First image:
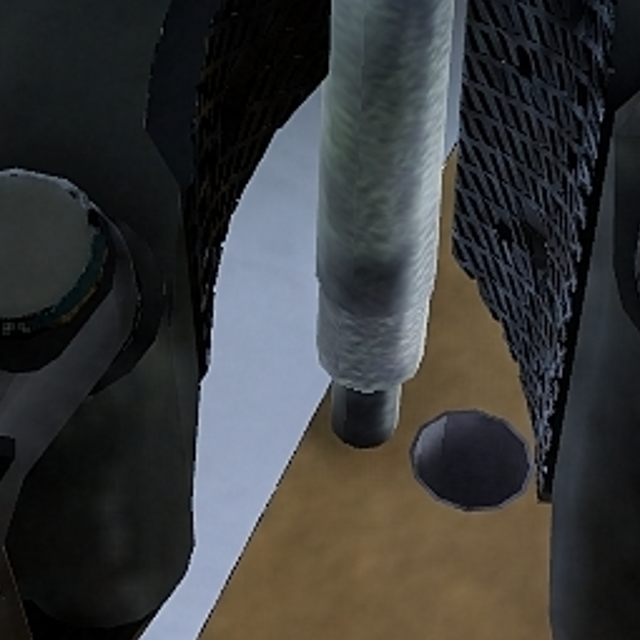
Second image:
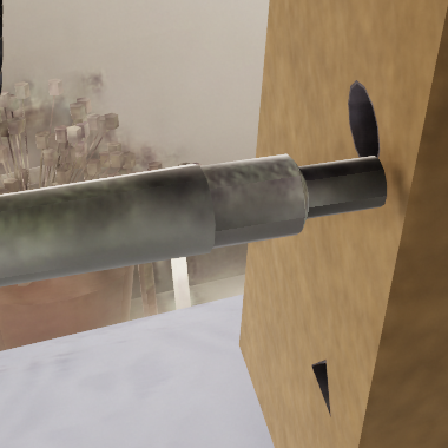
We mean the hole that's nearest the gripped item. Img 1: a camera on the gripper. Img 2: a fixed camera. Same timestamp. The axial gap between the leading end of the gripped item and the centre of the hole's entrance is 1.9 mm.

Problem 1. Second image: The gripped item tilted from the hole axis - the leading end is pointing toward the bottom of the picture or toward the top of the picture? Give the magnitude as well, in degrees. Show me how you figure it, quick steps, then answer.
Leading end at [377, 181]
30 mm back along its center line: [116, 220]
If it were straight, that would be at [116, 231]
The difference has a component of 11.2 px toward the top of the picture
At about 9.32 px/mm, that's 11.2 / 9.32 = 1.2 mm
Its tail end leans asin(1.2 / 30) = 2° that way, so its leading end points toward the bottom of the picture
=> 2° down

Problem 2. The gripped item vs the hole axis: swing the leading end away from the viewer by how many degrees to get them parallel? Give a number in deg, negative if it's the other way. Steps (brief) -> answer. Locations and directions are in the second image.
If it were straight, the gripped item would be seen about 72° from end-on
It's seen about 70° from end-on
Its tail end leans 72 - 70 = 2° toward the viewer, so its leading end points away from the viewer
=> -2

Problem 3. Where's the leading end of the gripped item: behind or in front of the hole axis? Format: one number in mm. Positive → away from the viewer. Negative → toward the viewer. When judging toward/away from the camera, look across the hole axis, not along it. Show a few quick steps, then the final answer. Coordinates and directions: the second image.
The second image: leading end at [377, 181], hole at [363, 126]
The first image: leading end at [363, 420], hole at [471, 459]
Let g be the gap along the axis, d the offset away from the second image's camera, and s the offset downward in the second image
s ≈ 6.7 mm
In the second image it looks -0.5 mm out along the axis: 0.95 g + 0.3 d - 0.01 s = -0.5
In the first image it looks -9.9 mm across the axis (right is positive): 0.78 d - 0.63 s = -9.9
Solving: g = 1.8 mm, d = -7.3 mm
=> -7.3
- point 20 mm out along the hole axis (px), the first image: [496, 307]
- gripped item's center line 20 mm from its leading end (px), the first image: [375, 276]
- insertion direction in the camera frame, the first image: [-0.06, 0.78, 0.63]
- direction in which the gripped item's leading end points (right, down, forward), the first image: [-0.04, 0.74, 0.67]
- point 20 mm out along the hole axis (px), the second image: [200, 155]
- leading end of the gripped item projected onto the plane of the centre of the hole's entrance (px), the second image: [392, 178]
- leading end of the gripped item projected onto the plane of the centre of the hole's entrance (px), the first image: [362, 434]
